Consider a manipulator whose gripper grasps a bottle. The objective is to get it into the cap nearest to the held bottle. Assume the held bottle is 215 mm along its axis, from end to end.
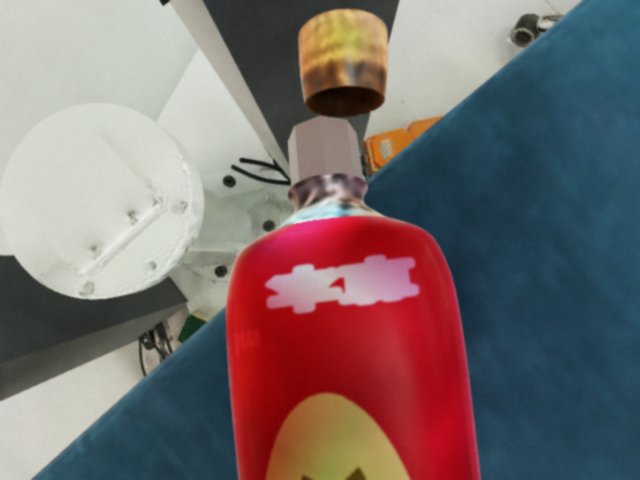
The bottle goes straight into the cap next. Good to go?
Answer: No. Swing the bottle's rear end 4° to the left and 17° away from the viewer, pivoting on its leading end. Shift the bottle 0.8 cm to the right and 0.5 cm toward the viewer. Then slide it straight in.
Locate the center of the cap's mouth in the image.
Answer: [344, 102]
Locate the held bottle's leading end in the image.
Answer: [322, 137]
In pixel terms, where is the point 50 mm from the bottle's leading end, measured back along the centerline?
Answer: [336, 271]
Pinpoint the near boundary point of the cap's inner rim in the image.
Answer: [345, 86]
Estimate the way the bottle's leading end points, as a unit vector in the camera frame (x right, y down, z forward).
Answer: [-0.09, -0.94, 0.33]
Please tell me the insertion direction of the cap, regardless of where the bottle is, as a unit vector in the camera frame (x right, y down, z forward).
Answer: [-0.03, -1.00, 0.03]
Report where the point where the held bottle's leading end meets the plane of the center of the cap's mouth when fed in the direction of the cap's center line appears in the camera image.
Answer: [321, 109]
